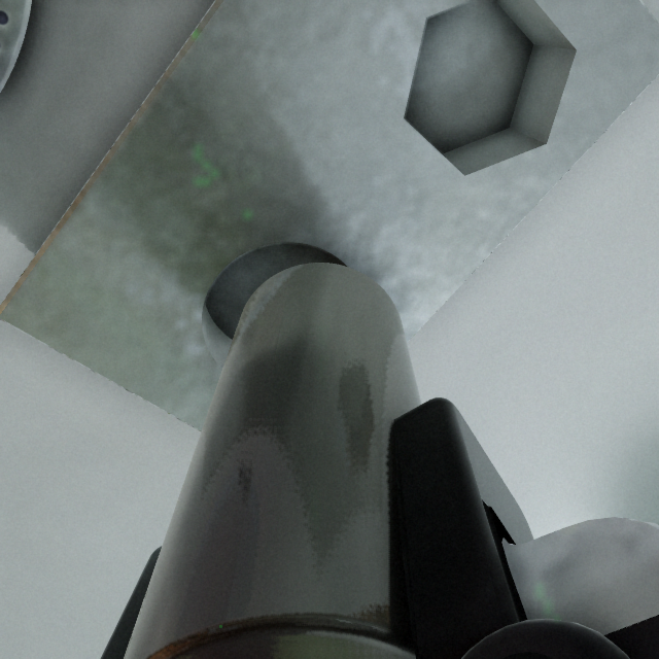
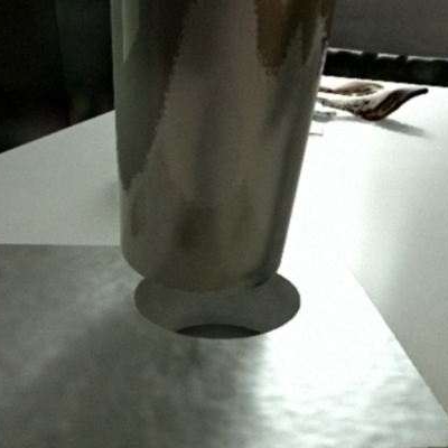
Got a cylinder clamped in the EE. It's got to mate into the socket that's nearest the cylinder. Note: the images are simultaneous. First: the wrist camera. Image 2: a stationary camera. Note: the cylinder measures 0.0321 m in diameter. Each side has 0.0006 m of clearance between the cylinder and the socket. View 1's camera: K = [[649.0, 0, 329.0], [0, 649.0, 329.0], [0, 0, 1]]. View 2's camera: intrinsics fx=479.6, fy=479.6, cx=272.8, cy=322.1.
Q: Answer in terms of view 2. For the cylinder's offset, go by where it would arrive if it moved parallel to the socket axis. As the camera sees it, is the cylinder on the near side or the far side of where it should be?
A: the far side
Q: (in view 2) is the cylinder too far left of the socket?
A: yes
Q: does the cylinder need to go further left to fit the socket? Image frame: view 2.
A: no
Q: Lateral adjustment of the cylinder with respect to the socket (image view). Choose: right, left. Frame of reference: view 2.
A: Right
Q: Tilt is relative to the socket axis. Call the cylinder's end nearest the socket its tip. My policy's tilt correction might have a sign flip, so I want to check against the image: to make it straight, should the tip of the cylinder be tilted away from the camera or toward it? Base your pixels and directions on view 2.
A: The tip should be tilted toward the camera.
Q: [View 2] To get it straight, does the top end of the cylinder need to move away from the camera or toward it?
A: Away
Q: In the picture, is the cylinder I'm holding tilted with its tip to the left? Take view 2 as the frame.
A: Yes
